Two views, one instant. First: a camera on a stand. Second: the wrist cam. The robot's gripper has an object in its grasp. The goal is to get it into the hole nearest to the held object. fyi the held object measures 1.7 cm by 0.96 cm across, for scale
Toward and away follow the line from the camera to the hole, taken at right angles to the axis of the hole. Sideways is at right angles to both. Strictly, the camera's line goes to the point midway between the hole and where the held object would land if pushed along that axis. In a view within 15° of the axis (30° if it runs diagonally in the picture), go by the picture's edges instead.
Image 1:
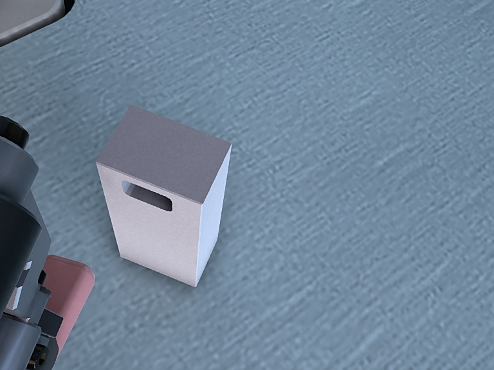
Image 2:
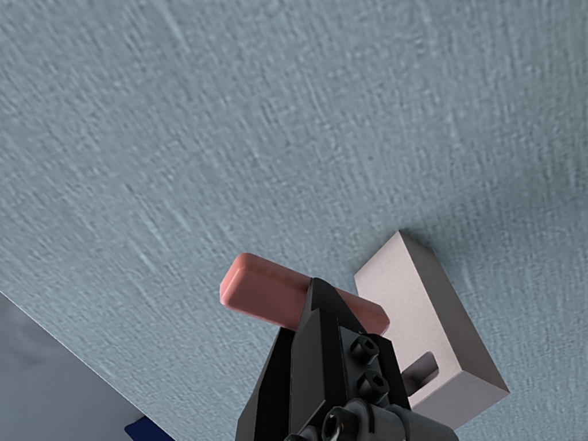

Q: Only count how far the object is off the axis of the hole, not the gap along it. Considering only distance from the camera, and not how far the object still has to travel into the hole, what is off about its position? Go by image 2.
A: It is too close to the camera

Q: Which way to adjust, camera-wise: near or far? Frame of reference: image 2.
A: Far.

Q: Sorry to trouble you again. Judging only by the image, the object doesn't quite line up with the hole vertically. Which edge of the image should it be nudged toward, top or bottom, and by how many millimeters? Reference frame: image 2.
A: Bottom, 7.4 mm

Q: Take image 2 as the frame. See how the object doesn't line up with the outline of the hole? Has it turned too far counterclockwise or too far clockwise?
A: counterclockwise

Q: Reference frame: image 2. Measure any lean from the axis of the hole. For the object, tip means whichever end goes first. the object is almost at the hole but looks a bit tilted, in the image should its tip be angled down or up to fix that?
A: its tip should be angled down.

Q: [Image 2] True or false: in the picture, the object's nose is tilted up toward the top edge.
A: True

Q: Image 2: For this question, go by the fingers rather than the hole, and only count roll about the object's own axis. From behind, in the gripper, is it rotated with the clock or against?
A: against

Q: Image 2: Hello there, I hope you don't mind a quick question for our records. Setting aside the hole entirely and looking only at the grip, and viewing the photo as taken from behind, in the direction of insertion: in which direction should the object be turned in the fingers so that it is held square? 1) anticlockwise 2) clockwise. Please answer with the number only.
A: 2
